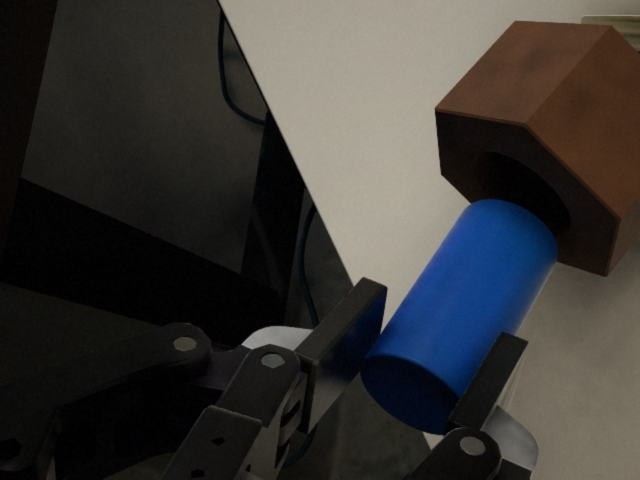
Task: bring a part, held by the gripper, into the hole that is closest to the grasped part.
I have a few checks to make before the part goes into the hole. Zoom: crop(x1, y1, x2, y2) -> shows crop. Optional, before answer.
crop(260, 100, 640, 480)
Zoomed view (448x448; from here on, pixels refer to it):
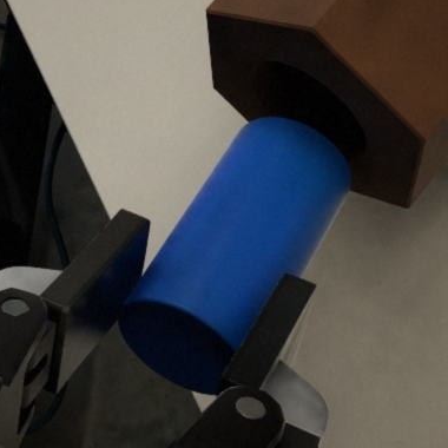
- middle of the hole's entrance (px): (306, 111)
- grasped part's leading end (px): (292, 164)
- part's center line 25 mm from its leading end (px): (248, 236)
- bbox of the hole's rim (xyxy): [250, 60, 365, 160]
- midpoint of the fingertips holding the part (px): (208, 280)
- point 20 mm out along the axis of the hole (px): (254, 172)
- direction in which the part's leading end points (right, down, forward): [0.51, -0.66, 0.56]
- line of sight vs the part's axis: 49 degrees
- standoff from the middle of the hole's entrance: 8.9 mm
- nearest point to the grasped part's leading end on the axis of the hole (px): (283, 138)
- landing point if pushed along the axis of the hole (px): (314, 137)
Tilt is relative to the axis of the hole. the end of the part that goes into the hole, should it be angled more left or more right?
right
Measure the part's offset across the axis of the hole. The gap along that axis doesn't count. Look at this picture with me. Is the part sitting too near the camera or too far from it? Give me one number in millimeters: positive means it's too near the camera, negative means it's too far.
-8.8 mm
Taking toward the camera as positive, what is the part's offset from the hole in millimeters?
-8.8 mm
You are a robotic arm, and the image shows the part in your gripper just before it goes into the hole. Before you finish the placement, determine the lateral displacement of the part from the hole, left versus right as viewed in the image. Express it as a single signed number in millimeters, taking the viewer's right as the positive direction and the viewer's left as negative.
+5.3 mm
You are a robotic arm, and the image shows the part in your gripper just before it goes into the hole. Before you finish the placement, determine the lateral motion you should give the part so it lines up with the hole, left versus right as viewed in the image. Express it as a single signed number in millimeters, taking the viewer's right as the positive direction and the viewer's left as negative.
-5.3 mm
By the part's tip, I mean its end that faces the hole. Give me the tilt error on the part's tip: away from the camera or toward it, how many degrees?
Away from the camera, 19°
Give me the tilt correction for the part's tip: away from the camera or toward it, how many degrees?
Toward the camera, 19°
